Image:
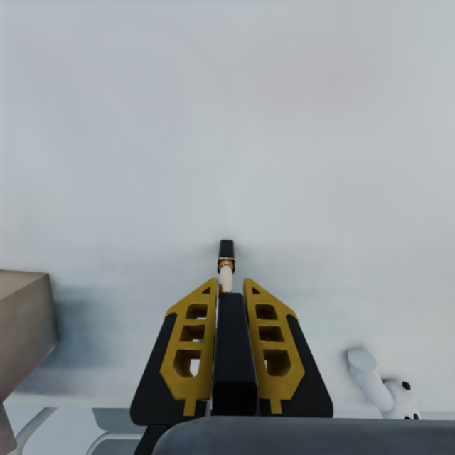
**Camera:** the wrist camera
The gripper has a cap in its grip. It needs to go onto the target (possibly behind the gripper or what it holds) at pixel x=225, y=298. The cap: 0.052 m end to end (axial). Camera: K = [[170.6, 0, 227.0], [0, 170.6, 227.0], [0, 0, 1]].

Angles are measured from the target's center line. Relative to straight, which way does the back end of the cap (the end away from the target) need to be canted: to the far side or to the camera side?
Far side

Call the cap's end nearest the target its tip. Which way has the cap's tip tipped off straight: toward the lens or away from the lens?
Away from the lens, by 8°.
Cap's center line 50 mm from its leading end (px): [234, 393]
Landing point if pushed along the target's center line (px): [230, 302]
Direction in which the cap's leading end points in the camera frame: [-0.01, -0.15, 0.99]

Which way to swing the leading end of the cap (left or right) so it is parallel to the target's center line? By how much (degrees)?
Right, 1°

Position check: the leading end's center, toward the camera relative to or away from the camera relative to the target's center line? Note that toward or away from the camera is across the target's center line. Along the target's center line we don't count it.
Away

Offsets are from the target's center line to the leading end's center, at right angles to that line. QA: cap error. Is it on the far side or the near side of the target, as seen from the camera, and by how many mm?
Far side, 3.2 mm
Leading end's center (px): [230, 303]
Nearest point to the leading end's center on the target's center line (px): [225, 299]
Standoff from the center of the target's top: 1.2 mm

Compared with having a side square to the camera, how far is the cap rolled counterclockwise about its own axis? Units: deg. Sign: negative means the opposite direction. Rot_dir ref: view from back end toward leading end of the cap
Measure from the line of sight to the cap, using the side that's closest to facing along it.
-4
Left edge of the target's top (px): [217, 298]
